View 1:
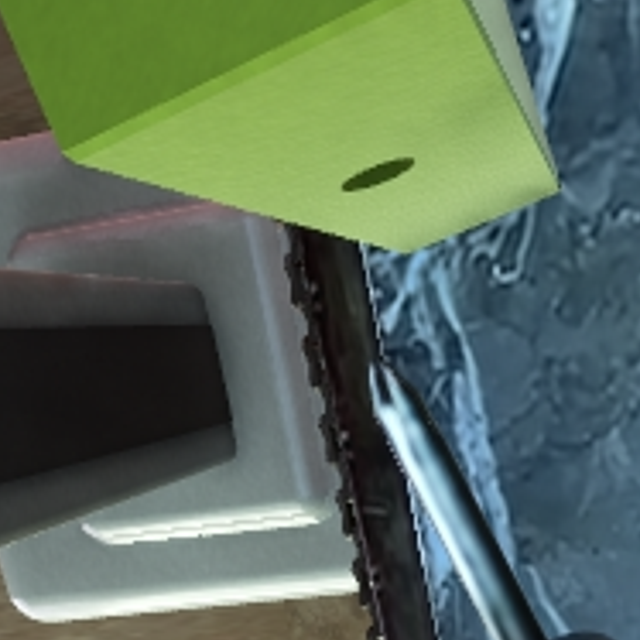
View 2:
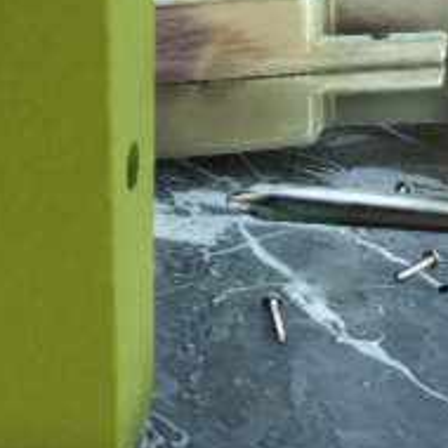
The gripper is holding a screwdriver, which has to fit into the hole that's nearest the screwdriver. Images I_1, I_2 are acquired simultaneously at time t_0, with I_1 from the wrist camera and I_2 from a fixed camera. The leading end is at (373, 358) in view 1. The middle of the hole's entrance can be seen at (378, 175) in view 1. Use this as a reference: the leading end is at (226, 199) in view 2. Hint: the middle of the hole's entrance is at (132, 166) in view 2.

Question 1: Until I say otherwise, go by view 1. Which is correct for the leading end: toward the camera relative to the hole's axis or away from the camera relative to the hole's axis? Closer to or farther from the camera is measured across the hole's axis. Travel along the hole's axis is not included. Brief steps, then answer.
View 1: leading end at (373, 358), hole at (378, 175)
View 2: leading end at (226, 199), hole at (132, 166)
Let g be the gap along the axis, d the offset away from view 1's camera, and s the offset to the right in view 1
s ≈ -7.1 mm
In view 1 it looks 16.6 mm out along the axis: 0.98 g + 0.21 d + 0.01 s = 16.6
In view 2 it looks 3.5 mm across the axis (down is positive): 0.98 d - 0.18 s = 3.5
Solving: g = 16.5 mm, d = 2.3 mm
=> Away
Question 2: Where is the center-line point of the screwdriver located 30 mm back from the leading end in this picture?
(497, 595)
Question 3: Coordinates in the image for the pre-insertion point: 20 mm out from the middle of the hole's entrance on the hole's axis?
(446, 366)
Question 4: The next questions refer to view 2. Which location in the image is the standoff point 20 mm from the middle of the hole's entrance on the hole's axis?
(255, 179)
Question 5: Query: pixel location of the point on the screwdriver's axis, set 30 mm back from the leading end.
(422, 213)
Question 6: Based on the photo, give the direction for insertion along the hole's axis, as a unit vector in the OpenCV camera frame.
[-0.98, -0.12, 0.12]
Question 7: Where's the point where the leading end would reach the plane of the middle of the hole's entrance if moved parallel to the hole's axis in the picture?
(121, 188)
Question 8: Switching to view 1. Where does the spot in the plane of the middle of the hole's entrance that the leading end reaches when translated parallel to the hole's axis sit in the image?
(315, 203)
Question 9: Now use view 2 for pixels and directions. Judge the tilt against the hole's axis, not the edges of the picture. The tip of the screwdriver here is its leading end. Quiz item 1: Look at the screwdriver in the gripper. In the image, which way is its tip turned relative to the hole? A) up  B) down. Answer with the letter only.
B
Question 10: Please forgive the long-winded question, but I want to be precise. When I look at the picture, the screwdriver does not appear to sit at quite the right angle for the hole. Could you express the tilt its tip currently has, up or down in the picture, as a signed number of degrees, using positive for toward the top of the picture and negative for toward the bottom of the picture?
-2°
